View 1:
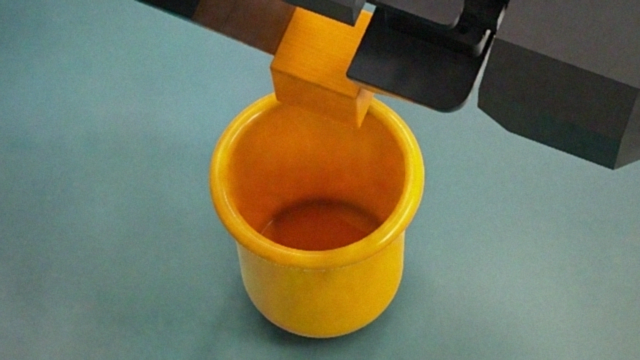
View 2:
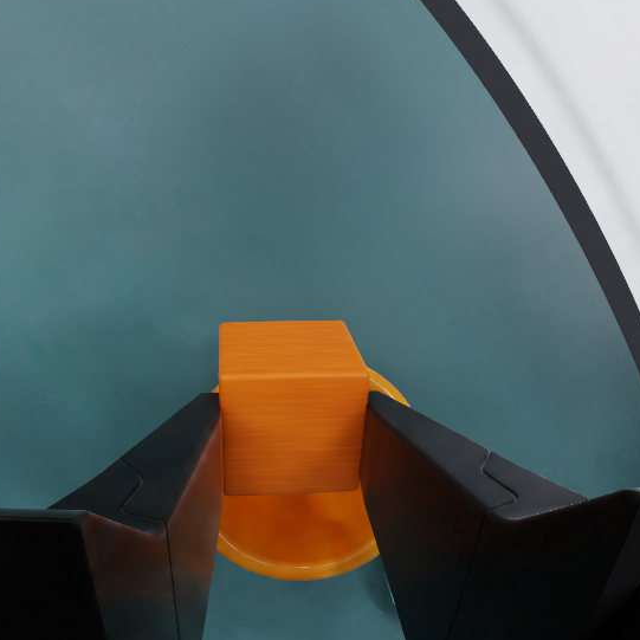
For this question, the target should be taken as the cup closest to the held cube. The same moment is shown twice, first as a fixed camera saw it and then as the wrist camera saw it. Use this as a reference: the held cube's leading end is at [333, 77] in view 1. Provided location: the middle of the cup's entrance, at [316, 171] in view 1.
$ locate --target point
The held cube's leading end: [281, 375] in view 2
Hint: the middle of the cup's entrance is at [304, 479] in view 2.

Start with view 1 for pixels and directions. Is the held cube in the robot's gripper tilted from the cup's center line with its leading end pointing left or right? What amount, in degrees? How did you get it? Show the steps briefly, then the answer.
Leading end at [333, 77]
20 mm back along its center line: [330, 50]
If it were straight, that would be at [331, 36]
The difference has a component of 2.1 px left
At about 3.65 px/mm, that's 2.1 / 3.65 = 0.6 mm
Its tail end leans asin(0.6 / 20) = 2° that way, so its leading end points right
=> right, 2°
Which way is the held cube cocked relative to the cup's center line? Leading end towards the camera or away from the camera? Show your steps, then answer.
Leading end at [333, 77]
20 mm back along its center line: [330, 50]
If it were straight, that would be at [331, 36]
The difference has a component of 12.8 px towards the camera
At about 3.0 px/mm, that's 12.8 / 3.0 = 4.3 mm
Its tail end leans asin(4.3 / 20) = 12° that way, so its leading end points away from the camera
=> away
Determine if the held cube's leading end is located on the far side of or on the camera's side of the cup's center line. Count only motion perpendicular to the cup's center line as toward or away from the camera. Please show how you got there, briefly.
View 1: leading end at [333, 77], cup at [316, 171]
View 2: leading end at [281, 375], cup at [304, 479]
Let g be the gap along the axis, d the offset away from view 1's camera, and s the offset to the right in view 1
s ≈ 6.3 mm
In view 1 it looks 26.2 mm out along the axis: 0.52 g + 0.86 d - 0.01 s = 26.2
In view 2 it looks -22.3 mm out along the axis: 0.42 g - 0.87 d - 0.26 s = -22.3
Solving: g = 6.2 mm, d = 26.8 mm
=> far side
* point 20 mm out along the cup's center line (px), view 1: [313, 132]
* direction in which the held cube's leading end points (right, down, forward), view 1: [0.05, 0.32, 0.95]
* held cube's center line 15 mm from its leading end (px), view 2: [288, 410]
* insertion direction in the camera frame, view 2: [0.03, -0.29, 0.96]
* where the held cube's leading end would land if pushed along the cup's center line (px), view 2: [280, 368]
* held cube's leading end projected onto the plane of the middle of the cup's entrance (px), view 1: [334, 89]
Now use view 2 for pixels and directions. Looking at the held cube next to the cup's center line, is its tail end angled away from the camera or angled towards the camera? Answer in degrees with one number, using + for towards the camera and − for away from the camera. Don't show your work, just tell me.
-12
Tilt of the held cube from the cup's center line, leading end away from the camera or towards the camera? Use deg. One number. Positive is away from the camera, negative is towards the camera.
-12
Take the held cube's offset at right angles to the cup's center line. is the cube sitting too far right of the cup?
no
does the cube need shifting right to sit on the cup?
yes
